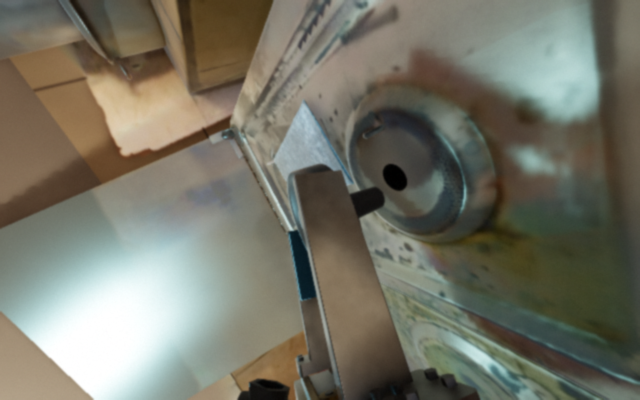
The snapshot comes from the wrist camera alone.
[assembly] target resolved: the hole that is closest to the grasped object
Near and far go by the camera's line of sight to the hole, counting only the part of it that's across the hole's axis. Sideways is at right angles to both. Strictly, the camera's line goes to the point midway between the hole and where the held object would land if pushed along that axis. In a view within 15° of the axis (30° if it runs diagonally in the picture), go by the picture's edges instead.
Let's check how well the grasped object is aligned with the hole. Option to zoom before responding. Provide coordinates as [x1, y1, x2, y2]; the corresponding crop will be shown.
[340, 130, 440, 230]
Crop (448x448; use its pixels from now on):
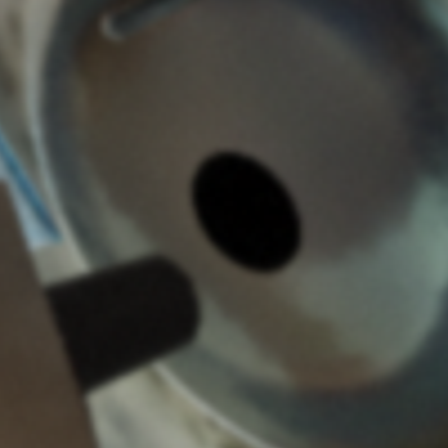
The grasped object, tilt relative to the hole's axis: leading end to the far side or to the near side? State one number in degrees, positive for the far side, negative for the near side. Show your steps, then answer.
Leading end at (171, 298)
10 mm back along its center line: (116, 320)
If it were straight, that would be at (123, 331)
The difference has a component of 0.9 px to the far side
At about 3.72 px/mm, that's 0.9 / 3.72 = 0.2 mm
Its back end leans asin(0.2 / 10) = 1° that way, so its leading end points to the near side
Answer: -1
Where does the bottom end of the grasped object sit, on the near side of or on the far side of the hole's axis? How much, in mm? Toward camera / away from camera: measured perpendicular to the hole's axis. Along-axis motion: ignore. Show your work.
Leading end at (171, 298), hole at (243, 213)
Gap along the axis ≈ 22.0 mm
Pushed straight in, it lands at (267, 232)
Its miss has a component of 7.0 px to the near side
Scale that way ≈ 4.39 px/mm
Offset = 7.0 / 4.39 = 1.6 mm
Answer: Near side, 1.6 mm
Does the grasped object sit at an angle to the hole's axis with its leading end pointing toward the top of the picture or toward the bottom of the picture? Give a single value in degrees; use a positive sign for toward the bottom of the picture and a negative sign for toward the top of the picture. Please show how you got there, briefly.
Leading end at (171, 298)
10 mm back along its center line: (116, 320)
If it were straight, that would be at (123, 331)
The difference has a component of 13.3 px toward the top of the picture
At about 6.92 px/mm, that's 13.3 / 6.92 = 1.9 mm
Its back end leans asin(1.9 / 10) = 11° that way, so its leading end points toward the bottom of the picture
Answer: 11
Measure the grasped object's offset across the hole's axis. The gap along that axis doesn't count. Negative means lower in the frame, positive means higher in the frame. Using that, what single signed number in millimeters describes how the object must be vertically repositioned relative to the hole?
+4.6 mm
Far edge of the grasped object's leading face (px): (148, 313)
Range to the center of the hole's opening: 17.0 cm
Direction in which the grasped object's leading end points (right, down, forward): [0.89, -0.32, 0.33]
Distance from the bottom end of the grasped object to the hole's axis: 4.9 mm
